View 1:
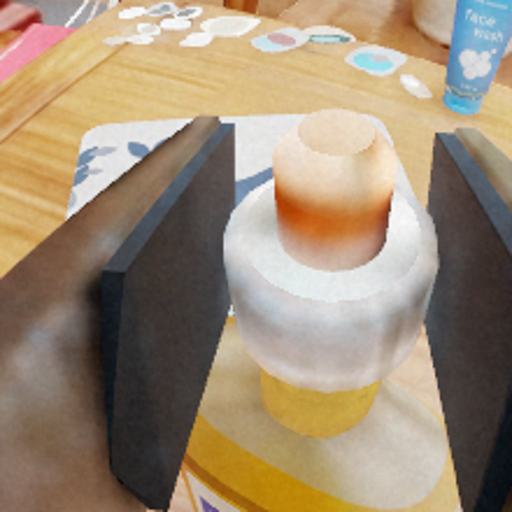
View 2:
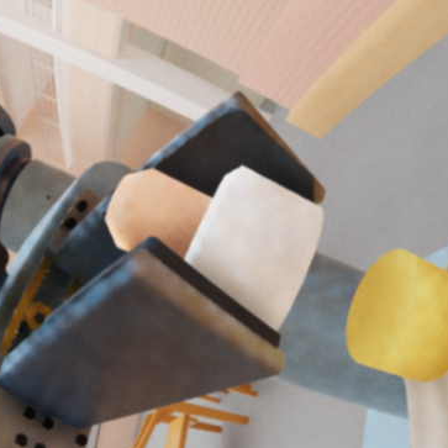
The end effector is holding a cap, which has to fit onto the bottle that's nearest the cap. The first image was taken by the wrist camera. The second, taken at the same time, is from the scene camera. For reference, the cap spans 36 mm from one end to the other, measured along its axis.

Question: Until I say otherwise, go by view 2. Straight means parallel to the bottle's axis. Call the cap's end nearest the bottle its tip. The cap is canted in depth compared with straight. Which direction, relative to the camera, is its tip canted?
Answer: Toward the camera
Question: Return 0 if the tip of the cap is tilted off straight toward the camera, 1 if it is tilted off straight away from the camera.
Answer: 0
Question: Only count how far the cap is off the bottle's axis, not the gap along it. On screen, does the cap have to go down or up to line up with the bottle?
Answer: Up
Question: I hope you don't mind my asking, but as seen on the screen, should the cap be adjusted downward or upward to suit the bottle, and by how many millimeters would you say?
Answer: Upward, 2.2 mm
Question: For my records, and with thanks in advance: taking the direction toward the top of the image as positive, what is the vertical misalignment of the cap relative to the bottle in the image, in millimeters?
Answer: -2.2 mm
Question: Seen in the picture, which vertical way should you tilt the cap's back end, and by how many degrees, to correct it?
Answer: Down, 2°
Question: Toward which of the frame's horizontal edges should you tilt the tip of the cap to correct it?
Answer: Toward the top edge
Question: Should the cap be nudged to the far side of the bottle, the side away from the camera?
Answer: No
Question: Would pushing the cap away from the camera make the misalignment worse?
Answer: Yes
